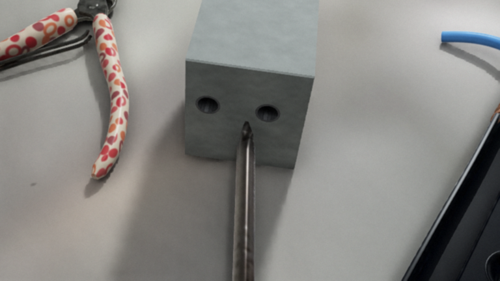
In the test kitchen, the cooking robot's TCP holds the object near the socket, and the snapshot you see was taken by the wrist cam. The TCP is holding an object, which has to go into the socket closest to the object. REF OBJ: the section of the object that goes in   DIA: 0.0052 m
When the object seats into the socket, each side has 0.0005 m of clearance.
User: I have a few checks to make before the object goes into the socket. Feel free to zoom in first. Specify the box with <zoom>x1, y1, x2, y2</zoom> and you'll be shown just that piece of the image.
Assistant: <zoom>200, 80, 300, 180</zoom>
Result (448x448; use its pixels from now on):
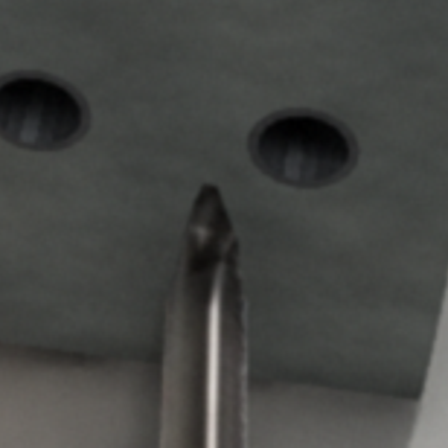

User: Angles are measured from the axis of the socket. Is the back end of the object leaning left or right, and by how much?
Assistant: Right, 6°

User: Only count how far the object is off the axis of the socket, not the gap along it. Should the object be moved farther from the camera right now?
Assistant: No

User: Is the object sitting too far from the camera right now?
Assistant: Yes

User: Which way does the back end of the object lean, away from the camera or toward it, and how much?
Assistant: Toward the camera, 4 degrees.

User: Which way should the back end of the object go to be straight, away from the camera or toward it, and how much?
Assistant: Away from the camera, 4 degrees.

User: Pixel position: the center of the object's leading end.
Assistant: [208, 190]

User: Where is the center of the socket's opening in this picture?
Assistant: [303, 148]

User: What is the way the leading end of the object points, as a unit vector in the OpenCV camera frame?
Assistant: [0.01, -0.69, 0.73]

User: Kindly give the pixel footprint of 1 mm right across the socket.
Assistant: 14.9

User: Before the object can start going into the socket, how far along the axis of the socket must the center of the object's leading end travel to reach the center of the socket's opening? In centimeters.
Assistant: 0.30 cm

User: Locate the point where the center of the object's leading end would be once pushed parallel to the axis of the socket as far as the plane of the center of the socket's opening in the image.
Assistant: [213, 158]
